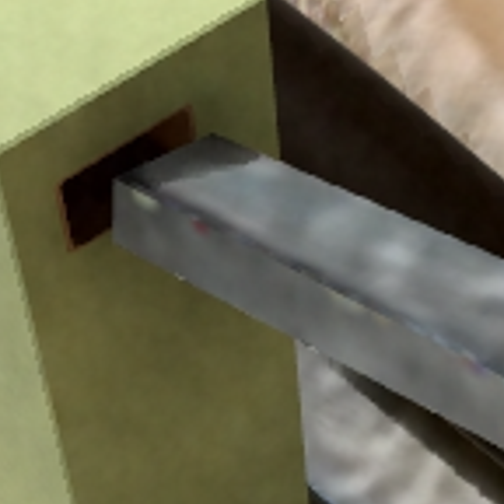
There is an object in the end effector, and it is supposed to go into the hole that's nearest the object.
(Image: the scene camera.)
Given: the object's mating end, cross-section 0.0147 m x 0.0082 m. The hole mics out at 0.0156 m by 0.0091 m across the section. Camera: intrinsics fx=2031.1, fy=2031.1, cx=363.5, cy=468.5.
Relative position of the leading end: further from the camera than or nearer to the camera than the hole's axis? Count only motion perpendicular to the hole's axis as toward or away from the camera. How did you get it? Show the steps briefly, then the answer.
Leading end at x=157, y=184, hole at x=130, y=179
Gap along the axis ≈ 2.3 mm
Pushed straight in, it lands at x=143, y=173
Its miss has a component of 6.5 px further from the camera
Scale that way ≈ 6.37 px/mm
Offset = 6.5 / 6.37 = 1.0 mm
Final answer: further

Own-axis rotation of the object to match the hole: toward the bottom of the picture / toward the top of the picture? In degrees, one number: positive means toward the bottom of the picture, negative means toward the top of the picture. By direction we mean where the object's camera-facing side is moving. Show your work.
Across its leading end, its midline runs from x=156, y=219 to x=159, y=149
Matched to the hole, that would run from x=163, y=214 to x=152, y=154
So it's rolled about 14° toward the top of the picture
Final answer: 14

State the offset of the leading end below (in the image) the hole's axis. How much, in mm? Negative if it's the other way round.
-1.3

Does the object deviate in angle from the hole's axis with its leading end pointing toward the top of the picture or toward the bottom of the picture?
down

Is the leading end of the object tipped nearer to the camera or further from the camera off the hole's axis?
nearer

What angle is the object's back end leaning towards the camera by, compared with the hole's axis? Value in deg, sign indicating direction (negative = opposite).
-4

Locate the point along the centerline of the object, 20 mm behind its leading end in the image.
x=319, y=263

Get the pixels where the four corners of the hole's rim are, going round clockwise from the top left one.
x=59, y=183, x=187, y=107, x=195, y=174, x=73, y=251

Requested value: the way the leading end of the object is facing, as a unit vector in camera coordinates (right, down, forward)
[-0.81, -0.43, 0.41]

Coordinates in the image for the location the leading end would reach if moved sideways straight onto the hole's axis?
x=144, y=191
